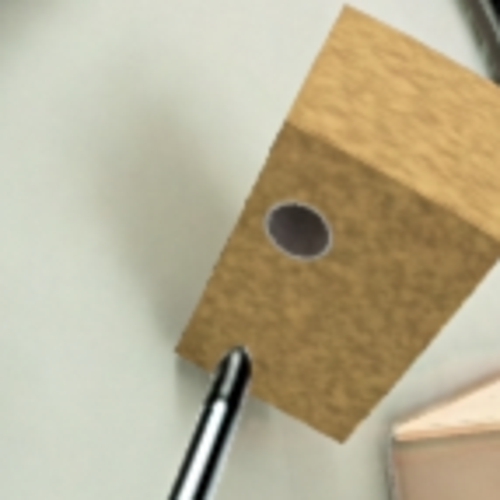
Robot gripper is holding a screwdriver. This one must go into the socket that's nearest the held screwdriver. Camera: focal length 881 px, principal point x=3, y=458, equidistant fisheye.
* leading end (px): x=241, y=348
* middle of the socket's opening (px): x=298, y=231
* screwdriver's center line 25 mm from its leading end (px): x=195, y=472
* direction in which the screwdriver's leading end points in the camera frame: [0.40, -0.65, 0.64]
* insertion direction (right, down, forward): [0.47, -0.75, 0.46]
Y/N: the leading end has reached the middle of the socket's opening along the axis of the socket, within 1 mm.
no
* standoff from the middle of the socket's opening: 34 mm
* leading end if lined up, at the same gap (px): x=234, y=374
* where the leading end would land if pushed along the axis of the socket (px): x=306, y=205
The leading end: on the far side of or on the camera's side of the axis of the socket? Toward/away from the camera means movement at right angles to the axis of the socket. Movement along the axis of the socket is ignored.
camera's side
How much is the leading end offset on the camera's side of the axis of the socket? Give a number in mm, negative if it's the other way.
6
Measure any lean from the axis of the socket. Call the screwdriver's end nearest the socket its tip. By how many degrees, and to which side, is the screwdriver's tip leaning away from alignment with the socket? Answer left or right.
3 degrees, left
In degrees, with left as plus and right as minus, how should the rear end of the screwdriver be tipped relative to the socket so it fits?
+3°
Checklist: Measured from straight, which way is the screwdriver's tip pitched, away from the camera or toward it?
The tip is pitched 12° away from the camera.
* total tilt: 13°
